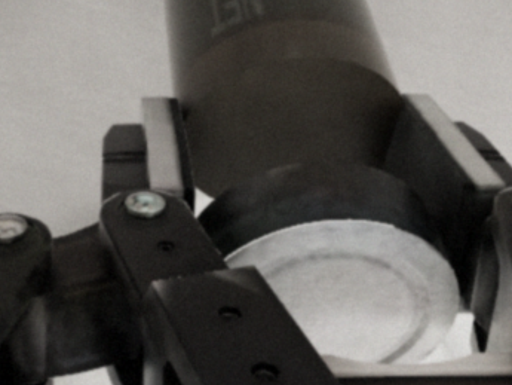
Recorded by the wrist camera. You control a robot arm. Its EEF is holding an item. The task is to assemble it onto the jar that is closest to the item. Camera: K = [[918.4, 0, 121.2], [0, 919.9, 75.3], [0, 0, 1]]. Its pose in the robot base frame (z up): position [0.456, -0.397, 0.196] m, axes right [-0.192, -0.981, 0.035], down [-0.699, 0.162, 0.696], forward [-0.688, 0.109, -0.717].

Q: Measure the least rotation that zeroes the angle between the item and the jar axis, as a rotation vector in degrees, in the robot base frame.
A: [-1, -7, 0]

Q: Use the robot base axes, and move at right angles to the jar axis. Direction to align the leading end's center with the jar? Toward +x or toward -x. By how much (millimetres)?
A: +x, 2 mm

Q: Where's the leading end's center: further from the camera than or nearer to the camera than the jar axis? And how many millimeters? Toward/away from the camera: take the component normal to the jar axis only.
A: Further, 2 mm

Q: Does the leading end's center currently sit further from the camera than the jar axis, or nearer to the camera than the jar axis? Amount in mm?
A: Further, 2 mm

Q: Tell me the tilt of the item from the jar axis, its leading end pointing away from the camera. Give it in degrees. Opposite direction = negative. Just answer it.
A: +7

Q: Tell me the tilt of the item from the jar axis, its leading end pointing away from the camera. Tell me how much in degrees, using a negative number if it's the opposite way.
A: +7

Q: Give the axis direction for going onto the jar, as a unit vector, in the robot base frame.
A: [0.00, 0.00, -1.00]

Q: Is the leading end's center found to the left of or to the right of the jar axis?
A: Left

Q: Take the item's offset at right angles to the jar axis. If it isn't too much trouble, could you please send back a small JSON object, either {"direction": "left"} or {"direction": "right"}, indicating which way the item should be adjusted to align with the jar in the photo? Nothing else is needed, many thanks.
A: {"direction": "right"}

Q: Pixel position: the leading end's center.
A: (305, 255)

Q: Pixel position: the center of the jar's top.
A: (291, 141)

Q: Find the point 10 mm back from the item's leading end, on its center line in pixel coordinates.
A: (318, 305)

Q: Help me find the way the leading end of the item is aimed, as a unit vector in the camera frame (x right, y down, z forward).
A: [-0.04, -0.60, 0.80]
